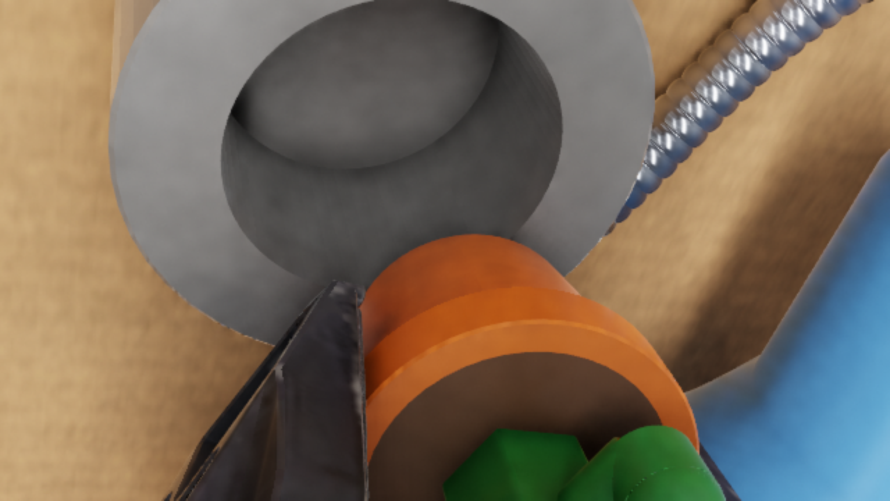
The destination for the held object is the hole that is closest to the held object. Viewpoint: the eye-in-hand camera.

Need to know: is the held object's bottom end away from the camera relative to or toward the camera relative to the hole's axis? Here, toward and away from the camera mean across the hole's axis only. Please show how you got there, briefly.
Leading end at [464, 339], hole at [397, 159]
Gap along the axis ≈ 4.3 mm
Pushed straight in, it lands at [456, 315]
Its miss has a component of 165.8 px away from the camera
Scale that way ≈ 6.77 px/mm
Offset = 165.8 / 6.77 = 24.5 mm
Answer: Away
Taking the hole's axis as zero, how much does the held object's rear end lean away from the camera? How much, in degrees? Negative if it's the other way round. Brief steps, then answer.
If it were straight, the held object would be seen about 46° from end-on
It's seen about 30° from end-on
Its rear end leans 46 - 30 = 16° toward the camera, so its leading end points away from the camera
Answer: -16
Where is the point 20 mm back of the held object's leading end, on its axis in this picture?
[499, 434]
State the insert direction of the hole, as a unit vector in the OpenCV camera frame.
[-0.23, -0.61, 0.76]
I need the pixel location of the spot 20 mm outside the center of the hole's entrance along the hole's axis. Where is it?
[439, 279]
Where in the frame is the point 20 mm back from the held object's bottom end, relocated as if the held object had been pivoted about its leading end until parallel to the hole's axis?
[511, 470]
